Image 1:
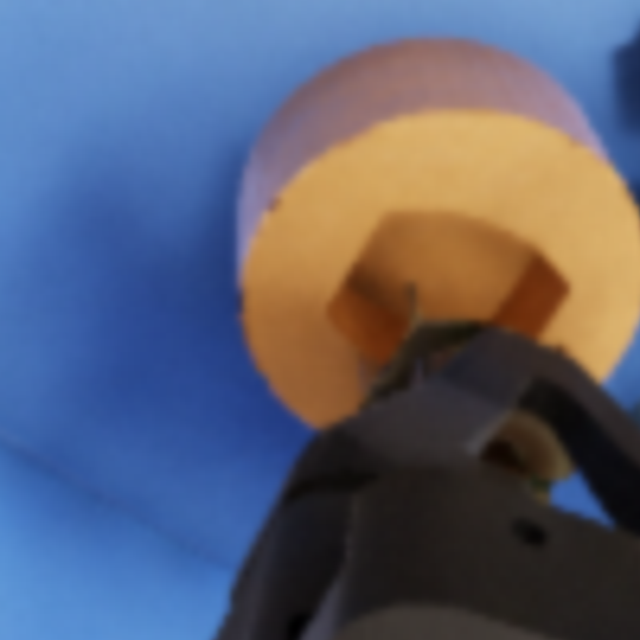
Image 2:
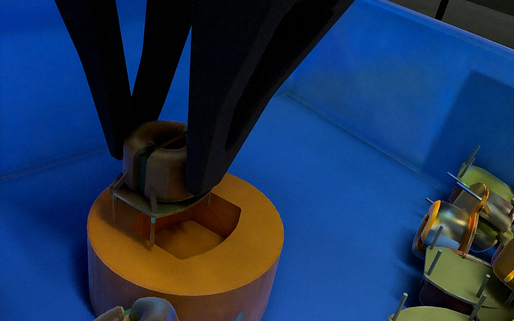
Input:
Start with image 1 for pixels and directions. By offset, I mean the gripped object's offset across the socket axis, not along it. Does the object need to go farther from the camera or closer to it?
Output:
Closer to the camera, by 9.0 mm.
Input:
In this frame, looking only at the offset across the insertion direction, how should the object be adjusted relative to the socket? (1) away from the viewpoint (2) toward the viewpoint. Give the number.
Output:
2
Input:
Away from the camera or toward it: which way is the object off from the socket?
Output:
away
